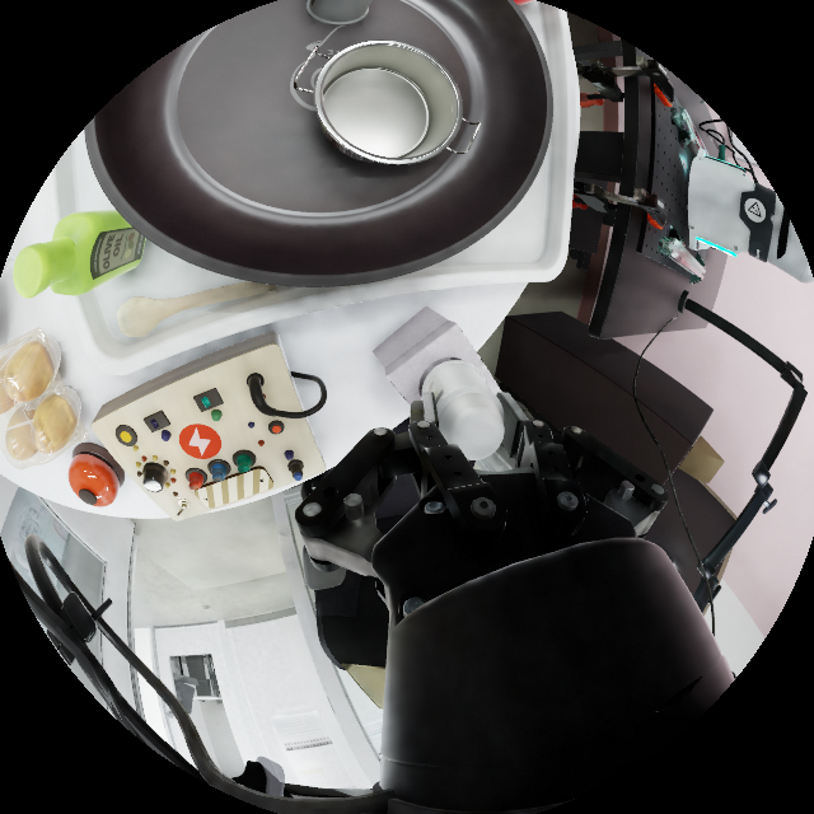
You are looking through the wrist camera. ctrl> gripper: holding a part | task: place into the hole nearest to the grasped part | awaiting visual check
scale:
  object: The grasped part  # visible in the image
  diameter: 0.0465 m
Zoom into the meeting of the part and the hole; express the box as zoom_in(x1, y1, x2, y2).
zoom_in(380, 330, 540, 490)
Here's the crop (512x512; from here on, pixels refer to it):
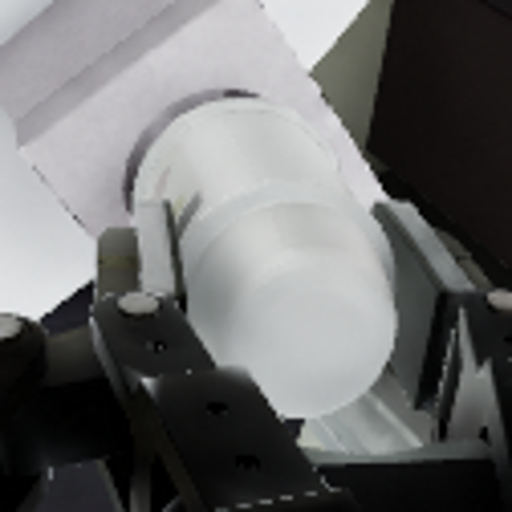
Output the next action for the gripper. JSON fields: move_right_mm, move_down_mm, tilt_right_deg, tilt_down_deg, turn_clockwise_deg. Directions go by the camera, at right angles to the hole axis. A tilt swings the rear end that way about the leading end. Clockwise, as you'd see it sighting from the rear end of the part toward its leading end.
{"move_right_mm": 2.5, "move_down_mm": 4.2, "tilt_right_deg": 6, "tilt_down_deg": 2, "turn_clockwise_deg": 0}
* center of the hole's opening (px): (220, 184)
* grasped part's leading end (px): (239, 202)
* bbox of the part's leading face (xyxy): [132, 97, 342, 301]
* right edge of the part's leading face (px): (342, 203)
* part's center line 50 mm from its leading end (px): (284, 291)
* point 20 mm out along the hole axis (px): (242, 211)
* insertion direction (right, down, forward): [-0.11, -0.37, 0.92]
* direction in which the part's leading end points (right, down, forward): [0.00, -0.34, 0.94]
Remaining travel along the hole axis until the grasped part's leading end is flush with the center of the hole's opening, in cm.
Hard to tell at this size: roughly 1.5 to 3.9 cm. A closer look would help.
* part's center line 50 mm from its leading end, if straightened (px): (316, 298)
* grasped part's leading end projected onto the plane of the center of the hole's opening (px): (211, 168)
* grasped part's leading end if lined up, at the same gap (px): (249, 220)
